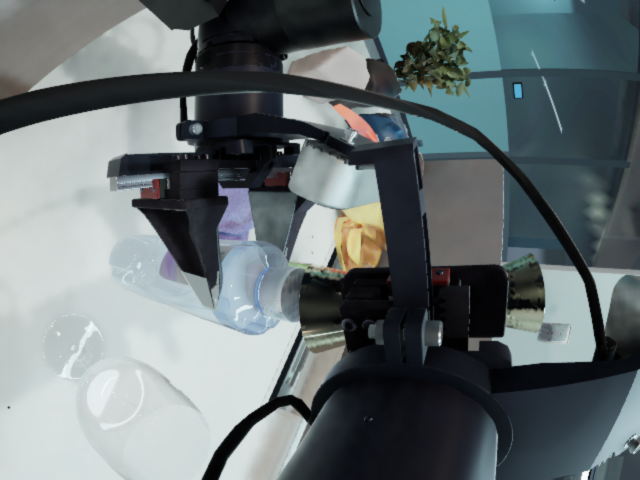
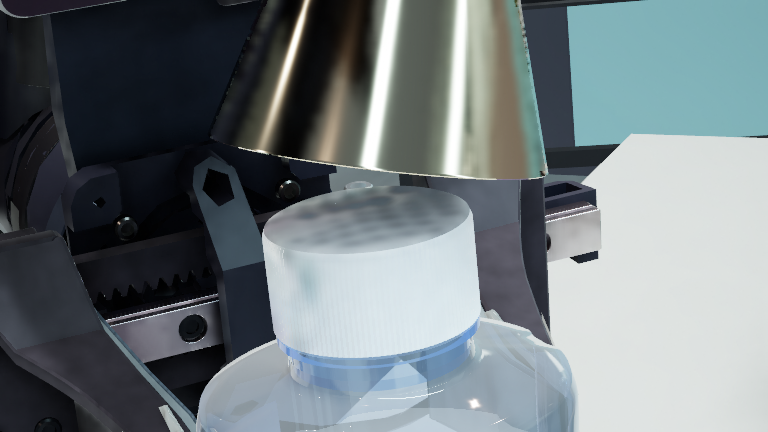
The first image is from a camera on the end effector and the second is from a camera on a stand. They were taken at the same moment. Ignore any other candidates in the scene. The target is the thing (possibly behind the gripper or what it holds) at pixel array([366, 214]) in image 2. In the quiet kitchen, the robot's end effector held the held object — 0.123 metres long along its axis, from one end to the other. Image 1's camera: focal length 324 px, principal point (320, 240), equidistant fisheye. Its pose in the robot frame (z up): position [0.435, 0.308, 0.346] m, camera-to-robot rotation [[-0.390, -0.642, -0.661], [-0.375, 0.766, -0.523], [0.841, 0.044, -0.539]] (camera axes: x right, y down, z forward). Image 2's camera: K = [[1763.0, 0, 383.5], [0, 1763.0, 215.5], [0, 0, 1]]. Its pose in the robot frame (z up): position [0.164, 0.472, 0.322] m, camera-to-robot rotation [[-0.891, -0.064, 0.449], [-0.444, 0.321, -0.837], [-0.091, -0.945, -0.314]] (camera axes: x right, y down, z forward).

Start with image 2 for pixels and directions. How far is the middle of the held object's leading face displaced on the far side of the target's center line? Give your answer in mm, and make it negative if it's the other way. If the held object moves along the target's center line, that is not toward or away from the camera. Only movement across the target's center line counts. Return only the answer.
-6.0
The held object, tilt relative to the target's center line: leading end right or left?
left
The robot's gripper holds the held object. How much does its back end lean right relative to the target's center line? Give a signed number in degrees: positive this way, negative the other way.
+12
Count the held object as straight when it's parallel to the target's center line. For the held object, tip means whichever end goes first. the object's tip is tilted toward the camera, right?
yes
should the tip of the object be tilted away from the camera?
yes
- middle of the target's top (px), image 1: (299, 295)
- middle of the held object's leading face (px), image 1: (316, 308)
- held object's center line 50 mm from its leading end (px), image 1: (402, 305)
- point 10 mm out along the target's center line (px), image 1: (313, 298)
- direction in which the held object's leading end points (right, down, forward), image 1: [-0.94, 0.09, 0.32]
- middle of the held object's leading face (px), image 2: (377, 153)
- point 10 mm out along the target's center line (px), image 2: (360, 153)
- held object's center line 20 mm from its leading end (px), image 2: (392, 22)
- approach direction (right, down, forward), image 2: [0.09, 0.95, 0.31]
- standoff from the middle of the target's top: 11.6 mm
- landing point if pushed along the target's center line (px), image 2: (384, 224)
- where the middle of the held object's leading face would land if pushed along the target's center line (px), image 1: (300, 305)
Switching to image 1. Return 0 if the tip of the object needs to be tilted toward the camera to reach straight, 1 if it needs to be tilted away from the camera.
1
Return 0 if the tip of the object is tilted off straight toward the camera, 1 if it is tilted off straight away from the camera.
0
